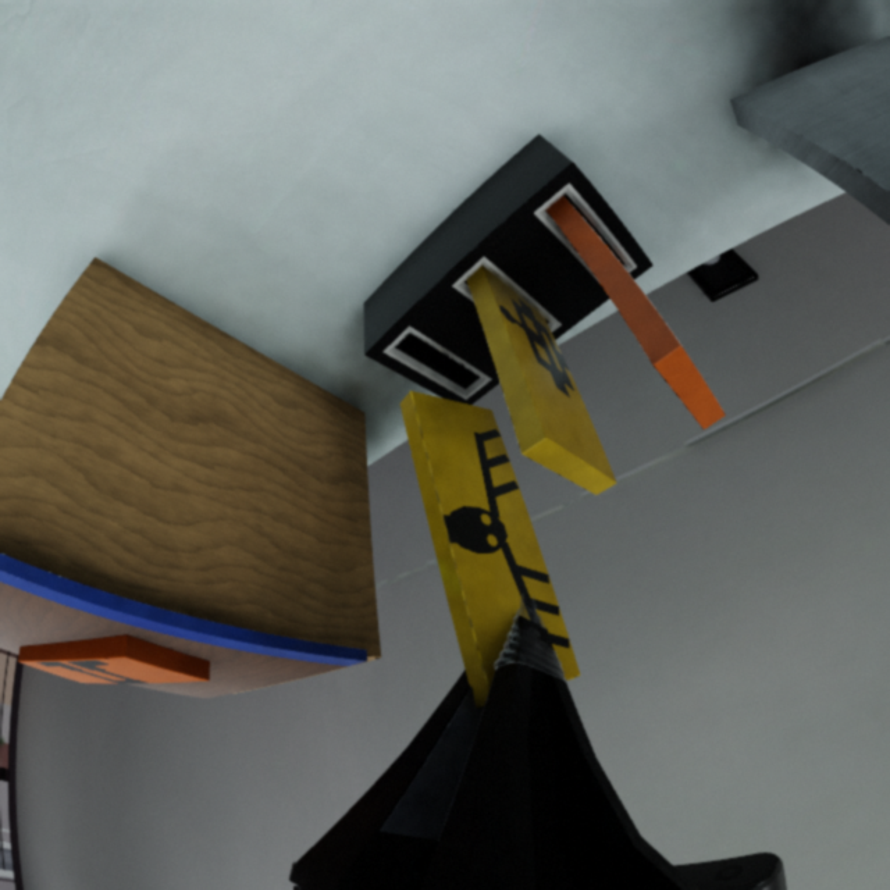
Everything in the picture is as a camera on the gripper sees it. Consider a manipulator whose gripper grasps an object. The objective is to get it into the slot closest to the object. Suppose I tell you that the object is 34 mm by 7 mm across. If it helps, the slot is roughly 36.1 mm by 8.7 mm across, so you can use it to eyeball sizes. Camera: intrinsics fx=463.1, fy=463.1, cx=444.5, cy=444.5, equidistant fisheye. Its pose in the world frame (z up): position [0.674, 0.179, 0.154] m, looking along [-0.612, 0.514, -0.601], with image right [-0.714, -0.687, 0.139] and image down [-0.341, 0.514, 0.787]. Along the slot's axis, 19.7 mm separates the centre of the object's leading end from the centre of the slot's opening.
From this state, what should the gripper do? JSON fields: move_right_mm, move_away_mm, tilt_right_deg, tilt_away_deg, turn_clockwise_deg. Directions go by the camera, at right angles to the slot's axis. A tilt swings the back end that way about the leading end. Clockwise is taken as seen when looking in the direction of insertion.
{"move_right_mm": 0.1, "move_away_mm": -0.1, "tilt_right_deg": -5, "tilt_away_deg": -7, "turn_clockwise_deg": 10}
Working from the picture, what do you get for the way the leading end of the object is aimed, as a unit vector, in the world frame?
[0.15, -0.01, -0.99]
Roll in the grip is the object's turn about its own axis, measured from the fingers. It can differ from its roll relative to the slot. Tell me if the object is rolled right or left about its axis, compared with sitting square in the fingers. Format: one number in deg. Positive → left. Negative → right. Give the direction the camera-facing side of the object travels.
6
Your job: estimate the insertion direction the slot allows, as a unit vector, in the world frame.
[0.00, 0.00, -1.00]
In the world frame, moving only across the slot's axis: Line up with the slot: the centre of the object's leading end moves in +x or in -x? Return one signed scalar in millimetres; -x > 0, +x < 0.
0.0
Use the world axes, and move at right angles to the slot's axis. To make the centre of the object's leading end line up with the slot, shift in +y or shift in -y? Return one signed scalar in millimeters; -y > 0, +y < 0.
0.1
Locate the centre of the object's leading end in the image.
(448,406)
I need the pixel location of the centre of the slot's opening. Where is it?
(440,365)
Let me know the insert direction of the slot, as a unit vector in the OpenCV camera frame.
[-0.14, -0.79, 0.60]
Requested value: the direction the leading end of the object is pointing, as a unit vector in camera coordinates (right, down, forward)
[-0.24, -0.83, 0.50]
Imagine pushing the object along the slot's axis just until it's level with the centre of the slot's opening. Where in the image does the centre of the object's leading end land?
(440,366)
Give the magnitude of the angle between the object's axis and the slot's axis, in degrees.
8°
